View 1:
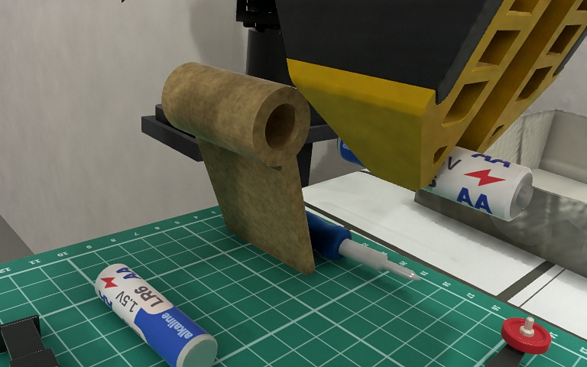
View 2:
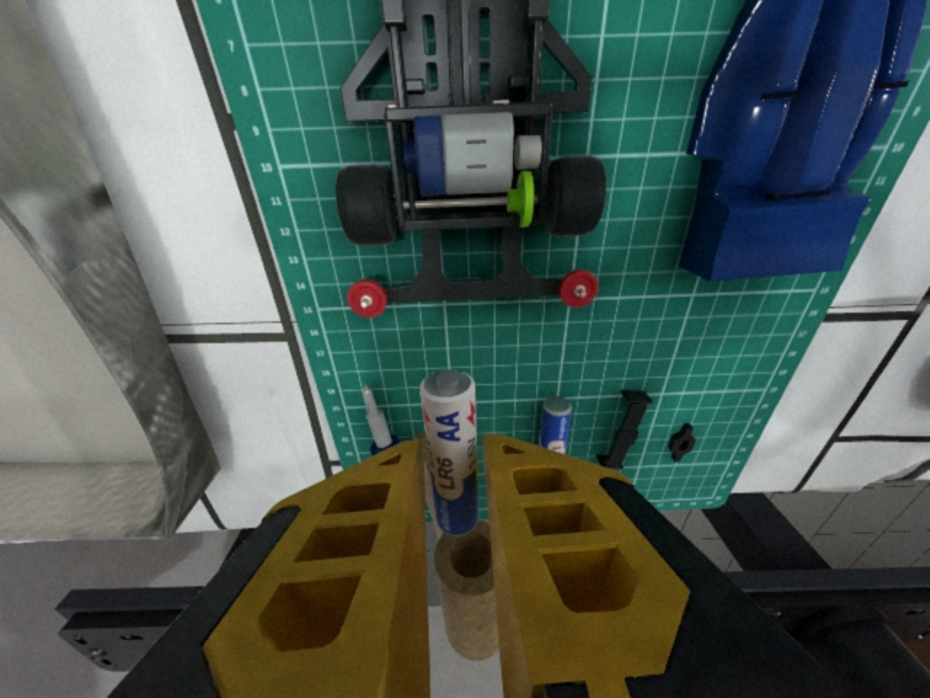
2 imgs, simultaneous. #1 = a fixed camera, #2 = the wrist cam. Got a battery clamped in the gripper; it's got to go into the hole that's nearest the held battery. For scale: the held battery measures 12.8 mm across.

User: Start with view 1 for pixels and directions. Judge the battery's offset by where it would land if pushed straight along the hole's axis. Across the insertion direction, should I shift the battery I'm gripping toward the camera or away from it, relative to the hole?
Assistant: I should shift it toward the camera.

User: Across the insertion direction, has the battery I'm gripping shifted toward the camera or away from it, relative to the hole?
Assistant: It has shifted away from the camera.

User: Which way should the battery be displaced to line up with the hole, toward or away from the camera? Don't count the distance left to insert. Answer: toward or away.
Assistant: toward

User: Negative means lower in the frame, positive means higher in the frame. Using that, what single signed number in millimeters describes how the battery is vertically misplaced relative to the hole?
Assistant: +3.2 mm

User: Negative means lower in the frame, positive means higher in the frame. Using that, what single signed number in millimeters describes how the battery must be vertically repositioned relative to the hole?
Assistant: -3.2 mm
